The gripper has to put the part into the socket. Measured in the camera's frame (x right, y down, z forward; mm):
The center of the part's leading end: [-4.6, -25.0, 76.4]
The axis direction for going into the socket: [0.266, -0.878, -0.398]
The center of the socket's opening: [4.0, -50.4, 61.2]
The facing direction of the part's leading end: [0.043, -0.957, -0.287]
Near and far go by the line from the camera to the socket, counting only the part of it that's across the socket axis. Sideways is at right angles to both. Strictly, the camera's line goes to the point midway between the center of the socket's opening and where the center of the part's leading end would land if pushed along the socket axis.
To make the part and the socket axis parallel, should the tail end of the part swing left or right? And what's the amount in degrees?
left, 12.6 degrees

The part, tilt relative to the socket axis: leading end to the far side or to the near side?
far side

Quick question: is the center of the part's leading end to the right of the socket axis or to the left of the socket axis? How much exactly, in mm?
left, 0.4 mm

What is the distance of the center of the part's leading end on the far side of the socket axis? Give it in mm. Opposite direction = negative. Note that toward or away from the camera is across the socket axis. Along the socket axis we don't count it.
3.4
